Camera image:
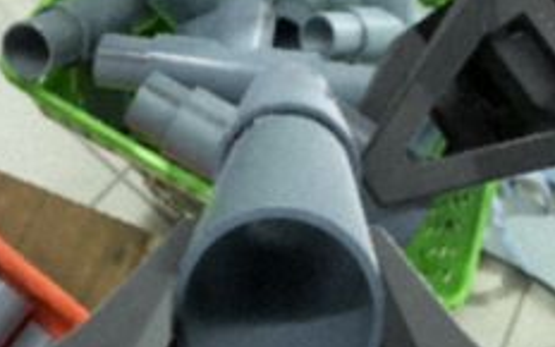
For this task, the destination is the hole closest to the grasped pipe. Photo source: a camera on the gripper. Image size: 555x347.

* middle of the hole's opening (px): (286,175)
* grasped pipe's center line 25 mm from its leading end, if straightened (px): (286,218)
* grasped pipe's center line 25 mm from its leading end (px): (284,221)
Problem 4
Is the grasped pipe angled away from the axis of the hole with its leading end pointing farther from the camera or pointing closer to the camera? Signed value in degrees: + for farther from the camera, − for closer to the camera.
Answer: -1
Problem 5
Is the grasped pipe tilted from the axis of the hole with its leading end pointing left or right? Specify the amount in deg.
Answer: 1° right
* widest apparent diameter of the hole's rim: 131 px
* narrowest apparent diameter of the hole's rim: 128 px
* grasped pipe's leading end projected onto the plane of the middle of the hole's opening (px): (287,169)
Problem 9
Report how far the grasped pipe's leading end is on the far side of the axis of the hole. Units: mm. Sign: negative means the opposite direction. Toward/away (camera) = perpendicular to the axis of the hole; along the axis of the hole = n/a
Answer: -2
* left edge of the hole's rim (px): (221,173)
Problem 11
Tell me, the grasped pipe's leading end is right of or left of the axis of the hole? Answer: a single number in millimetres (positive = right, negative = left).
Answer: 0
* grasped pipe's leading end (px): (287,178)
